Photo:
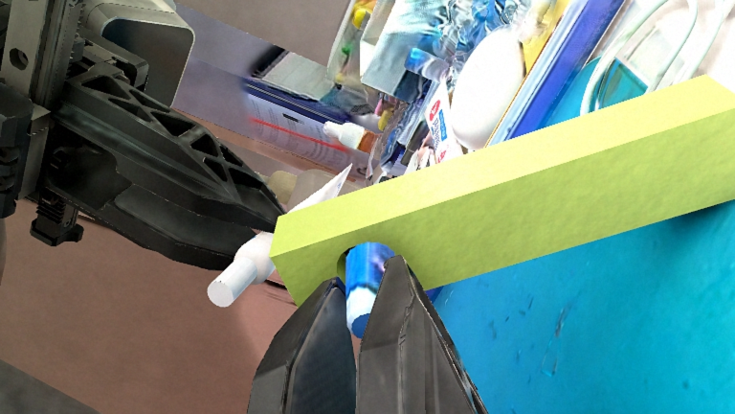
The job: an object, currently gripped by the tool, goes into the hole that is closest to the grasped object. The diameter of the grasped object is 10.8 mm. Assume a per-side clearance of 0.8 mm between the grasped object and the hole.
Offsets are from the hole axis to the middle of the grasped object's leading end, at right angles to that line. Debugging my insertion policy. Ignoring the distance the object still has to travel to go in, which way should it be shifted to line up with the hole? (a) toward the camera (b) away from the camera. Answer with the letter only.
b

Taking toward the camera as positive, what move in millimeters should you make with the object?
-5.8 mm

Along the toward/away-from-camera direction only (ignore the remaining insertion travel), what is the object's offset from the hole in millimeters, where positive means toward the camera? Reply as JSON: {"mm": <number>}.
{"mm": 5.8}

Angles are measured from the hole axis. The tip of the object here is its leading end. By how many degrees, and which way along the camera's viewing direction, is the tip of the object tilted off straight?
5° toward the camera

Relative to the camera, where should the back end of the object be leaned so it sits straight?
Toward the camera

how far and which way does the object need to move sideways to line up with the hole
1.6 mm left

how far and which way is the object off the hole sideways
1.6 mm right

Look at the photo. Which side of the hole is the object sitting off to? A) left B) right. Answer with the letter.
B
